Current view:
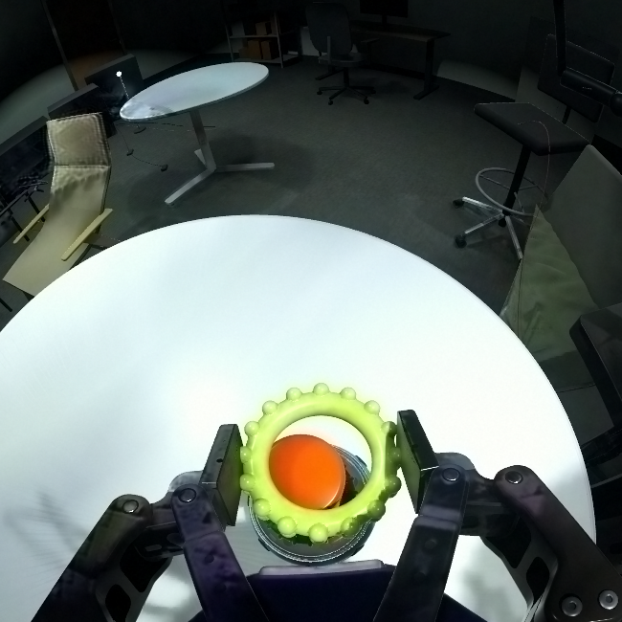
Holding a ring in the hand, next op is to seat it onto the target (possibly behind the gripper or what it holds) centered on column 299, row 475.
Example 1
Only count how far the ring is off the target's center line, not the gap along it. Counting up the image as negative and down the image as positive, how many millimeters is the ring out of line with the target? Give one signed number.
-3 mm

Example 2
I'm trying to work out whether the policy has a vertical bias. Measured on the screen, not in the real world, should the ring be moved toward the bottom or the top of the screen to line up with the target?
Bottom

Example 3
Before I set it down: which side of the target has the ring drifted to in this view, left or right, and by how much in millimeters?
Right, 10 millimeters

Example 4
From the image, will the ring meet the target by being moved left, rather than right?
Yes

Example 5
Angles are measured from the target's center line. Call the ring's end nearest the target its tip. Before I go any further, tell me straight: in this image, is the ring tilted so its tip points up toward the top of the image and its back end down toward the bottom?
No
